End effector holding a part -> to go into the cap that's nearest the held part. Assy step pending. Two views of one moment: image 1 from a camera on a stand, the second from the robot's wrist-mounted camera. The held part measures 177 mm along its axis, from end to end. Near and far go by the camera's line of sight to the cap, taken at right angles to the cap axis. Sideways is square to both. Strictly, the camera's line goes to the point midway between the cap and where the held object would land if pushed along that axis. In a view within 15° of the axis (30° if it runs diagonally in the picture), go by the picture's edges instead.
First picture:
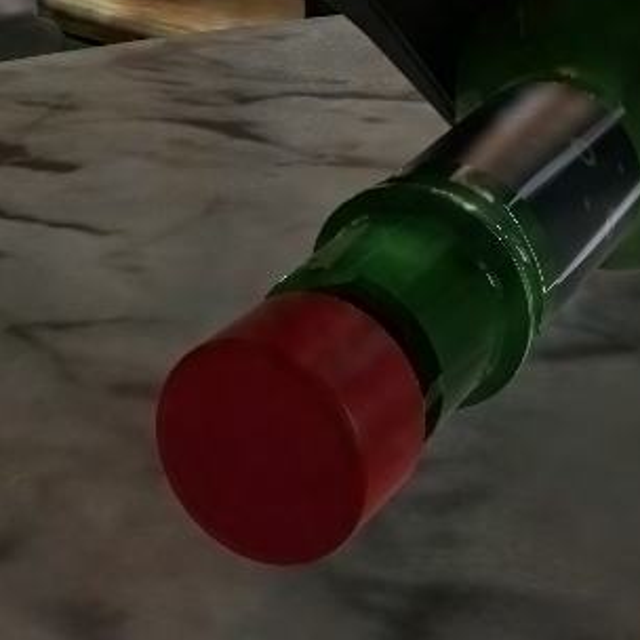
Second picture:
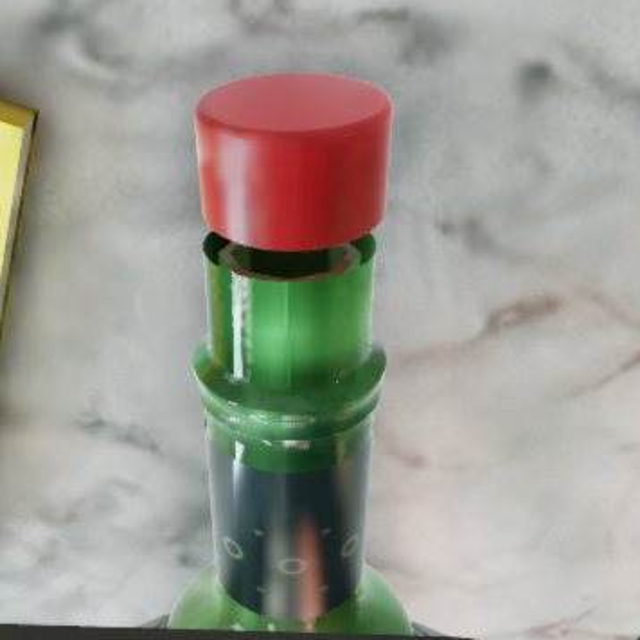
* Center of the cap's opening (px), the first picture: (321, 399)
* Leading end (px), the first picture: (345, 367)
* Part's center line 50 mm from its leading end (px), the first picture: (526, 194)
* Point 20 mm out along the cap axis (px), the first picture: (404, 329)
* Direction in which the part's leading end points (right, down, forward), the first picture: [-0.49, 0.29, -0.82]
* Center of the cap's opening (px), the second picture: (293, 207)
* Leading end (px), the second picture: (289, 242)
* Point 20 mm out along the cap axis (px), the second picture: (294, 335)
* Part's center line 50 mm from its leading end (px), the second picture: (289, 523)
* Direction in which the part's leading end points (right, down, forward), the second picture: [-0.02, -0.85, -0.52]
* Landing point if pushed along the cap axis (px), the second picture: (288, 214)
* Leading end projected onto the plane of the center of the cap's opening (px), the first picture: (327, 382)
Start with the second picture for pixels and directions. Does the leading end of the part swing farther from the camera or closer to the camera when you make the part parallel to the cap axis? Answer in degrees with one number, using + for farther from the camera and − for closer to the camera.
-4
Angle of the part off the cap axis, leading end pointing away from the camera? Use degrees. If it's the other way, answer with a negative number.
+4
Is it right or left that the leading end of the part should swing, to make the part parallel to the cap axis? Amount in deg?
Left, 1°
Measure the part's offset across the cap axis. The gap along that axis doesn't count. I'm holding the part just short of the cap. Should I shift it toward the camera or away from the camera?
I should shift it away from the camera.
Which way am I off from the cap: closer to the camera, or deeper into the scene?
Closer to the camera.
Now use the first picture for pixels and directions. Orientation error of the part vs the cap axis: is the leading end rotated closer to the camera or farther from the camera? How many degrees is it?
Farther, 4°
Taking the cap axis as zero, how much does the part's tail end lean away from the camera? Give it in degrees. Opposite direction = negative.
-4
